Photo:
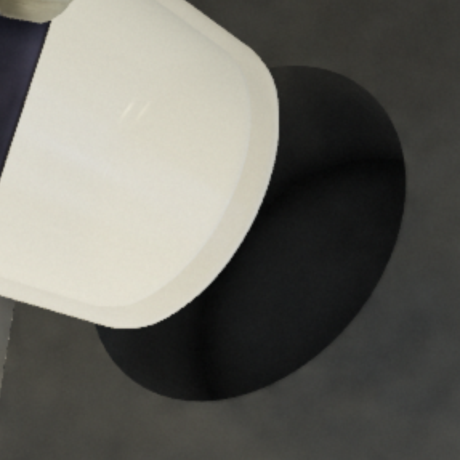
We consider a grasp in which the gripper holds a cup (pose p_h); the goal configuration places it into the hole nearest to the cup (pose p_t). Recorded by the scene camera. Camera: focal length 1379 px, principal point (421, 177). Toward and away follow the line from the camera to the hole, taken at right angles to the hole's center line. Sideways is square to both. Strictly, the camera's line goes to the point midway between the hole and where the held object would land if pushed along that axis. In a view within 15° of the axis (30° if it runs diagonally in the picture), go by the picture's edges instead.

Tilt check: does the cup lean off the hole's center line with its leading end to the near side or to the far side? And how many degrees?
near side, 14.0 degrees
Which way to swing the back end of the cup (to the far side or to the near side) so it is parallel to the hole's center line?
near side
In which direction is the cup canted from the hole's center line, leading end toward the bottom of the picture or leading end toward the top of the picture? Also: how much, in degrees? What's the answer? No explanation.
up, 10.6 degrees
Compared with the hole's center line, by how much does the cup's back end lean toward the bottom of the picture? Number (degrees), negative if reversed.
10.6
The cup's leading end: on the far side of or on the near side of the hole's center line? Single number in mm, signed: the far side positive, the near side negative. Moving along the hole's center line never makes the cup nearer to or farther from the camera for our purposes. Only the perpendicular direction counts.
4.1
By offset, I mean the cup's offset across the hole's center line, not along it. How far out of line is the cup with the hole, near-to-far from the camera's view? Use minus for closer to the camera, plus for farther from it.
+4.1 mm
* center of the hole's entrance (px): (240, 224)
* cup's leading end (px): (187, 189)
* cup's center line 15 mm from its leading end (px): (72, 133)
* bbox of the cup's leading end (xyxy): [96, 55, 288, 332]
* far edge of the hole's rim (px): (142, 146)
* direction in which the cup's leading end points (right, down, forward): [0.68, 0.40, 0.61]
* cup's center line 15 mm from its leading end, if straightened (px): (103, 123)
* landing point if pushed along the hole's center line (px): (216, 212)
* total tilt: 17.5 degrees
